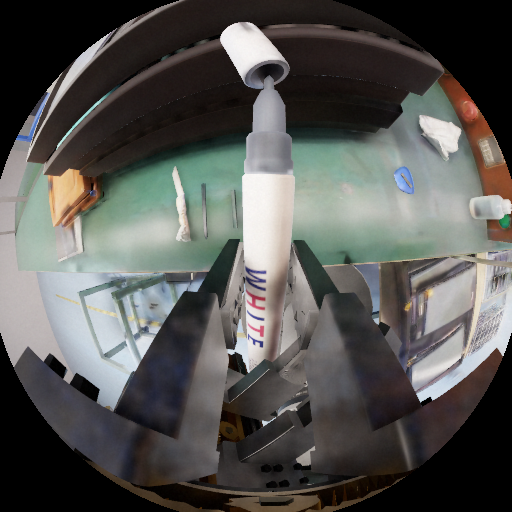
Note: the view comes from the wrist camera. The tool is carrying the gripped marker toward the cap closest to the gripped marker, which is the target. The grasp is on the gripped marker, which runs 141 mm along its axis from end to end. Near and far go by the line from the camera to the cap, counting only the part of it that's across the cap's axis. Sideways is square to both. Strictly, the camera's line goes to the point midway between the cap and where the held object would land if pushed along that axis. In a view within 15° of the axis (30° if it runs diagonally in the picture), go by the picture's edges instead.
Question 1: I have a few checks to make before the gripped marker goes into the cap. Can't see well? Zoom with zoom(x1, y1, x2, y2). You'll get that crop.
zoom(220, 0, 360, 140)
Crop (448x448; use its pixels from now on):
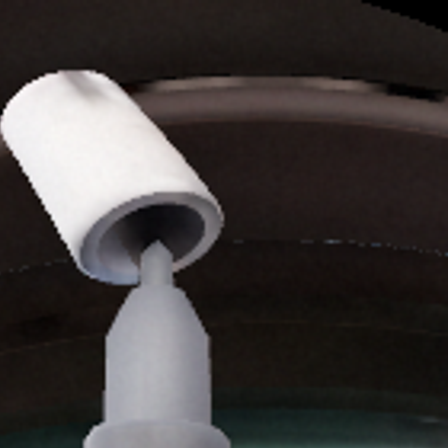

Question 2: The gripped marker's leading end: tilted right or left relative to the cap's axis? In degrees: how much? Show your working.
Leading end at [156, 242]
10 mm back along its center line: [157, 324]
If it were straight, that would be at [197, 310]
The difference has a component of 42.4 px left
At about 10.41 px/mm, that's 42.4 / 10.41 = 4.1 mm
Its tail end leans asin(4.1 / 10) = 24° that way, so its leading end points right
Answer: Right, 24°

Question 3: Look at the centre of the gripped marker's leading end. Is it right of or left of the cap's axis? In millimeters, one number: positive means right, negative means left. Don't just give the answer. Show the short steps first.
Leading end at [156, 242], cap at [151, 240]
Gap along the axis ≈ 0.3 mm
Pushed straight in, it lands at [155, 240]
Its miss has a component of 3.2 px right
Scale that way ≈ 9.97 px/mm
Offset = 3.2 / 9.97 = 0.3 mm
Answer: 0.3

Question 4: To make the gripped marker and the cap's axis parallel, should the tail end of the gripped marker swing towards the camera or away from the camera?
Towards

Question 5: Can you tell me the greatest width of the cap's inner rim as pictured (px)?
113 px

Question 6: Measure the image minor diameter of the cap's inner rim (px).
64 px

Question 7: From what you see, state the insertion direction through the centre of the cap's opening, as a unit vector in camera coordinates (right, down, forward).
[-0.35, -0.91, -0.21]

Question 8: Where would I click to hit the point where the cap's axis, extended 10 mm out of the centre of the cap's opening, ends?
[192, 307]

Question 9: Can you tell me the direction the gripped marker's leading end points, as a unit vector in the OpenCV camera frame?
[0.00, -0.89, -0.45]

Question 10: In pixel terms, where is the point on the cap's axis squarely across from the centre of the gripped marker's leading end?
[153, 242]
